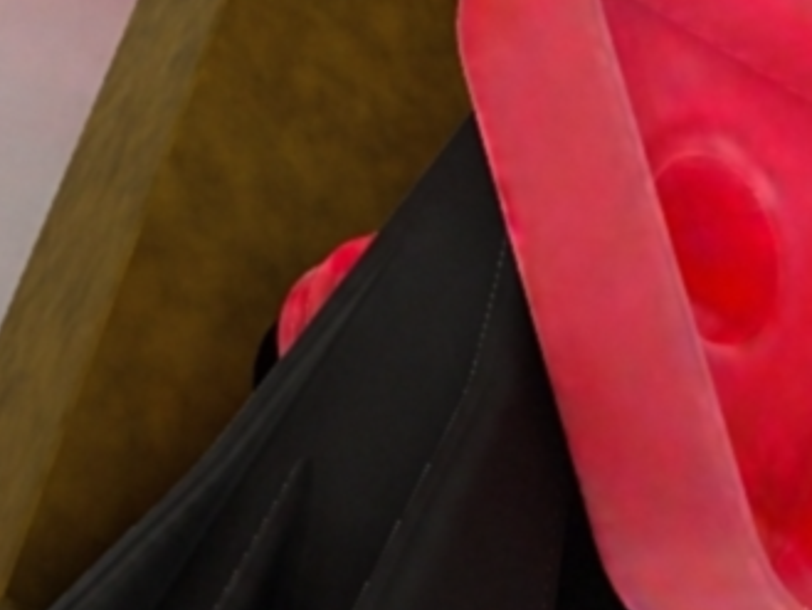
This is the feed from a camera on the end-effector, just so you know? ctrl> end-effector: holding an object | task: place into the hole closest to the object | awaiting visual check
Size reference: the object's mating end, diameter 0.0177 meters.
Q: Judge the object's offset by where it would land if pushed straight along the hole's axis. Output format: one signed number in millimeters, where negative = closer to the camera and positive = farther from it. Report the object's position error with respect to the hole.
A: -10.3
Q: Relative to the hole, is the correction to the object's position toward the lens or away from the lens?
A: Away from the lens
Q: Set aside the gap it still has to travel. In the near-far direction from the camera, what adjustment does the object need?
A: Move it farther from the camera.
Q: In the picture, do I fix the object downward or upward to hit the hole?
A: Fix it downward in the picture.
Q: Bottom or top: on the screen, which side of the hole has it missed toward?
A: top
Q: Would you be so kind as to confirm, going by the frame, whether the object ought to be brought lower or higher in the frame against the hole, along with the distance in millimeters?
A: Lower, 3.4 mm
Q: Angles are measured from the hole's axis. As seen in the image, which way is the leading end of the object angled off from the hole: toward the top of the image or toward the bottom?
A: top
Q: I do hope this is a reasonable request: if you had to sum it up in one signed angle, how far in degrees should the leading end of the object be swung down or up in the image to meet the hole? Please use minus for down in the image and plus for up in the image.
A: -4°
